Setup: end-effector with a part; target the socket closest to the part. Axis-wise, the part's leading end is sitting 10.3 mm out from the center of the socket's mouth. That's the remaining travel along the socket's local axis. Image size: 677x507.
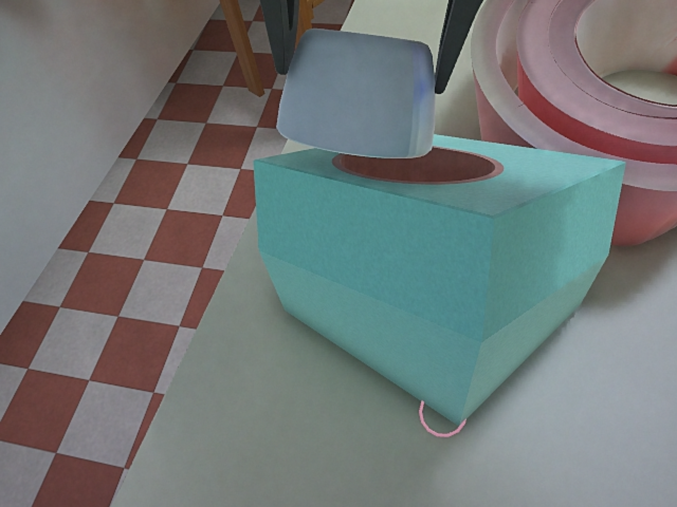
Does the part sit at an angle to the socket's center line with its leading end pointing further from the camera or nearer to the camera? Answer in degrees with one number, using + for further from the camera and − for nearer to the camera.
-1.3
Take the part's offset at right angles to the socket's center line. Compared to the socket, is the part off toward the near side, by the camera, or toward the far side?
Toward the near side, 9.6 mm.
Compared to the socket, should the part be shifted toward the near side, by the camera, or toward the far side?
Toward the far side, 9.6 mm.
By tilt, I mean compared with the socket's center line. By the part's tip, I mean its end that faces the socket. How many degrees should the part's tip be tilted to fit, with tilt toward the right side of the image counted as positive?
7.0°
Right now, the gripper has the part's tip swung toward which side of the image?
Left
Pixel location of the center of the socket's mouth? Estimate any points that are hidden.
(416, 160)
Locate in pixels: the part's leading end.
(354, 139)
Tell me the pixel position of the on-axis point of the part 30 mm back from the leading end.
(364, 60)
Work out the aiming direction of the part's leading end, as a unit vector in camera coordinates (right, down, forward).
[-0.12, 0.93, 0.36]
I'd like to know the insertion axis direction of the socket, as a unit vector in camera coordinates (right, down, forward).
[0.00, 0.93, 0.37]
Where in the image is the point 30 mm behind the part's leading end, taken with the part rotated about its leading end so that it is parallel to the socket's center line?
(354, 60)
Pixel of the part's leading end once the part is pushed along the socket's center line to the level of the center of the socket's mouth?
(354, 164)
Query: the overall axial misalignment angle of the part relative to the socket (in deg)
7.1 degrees
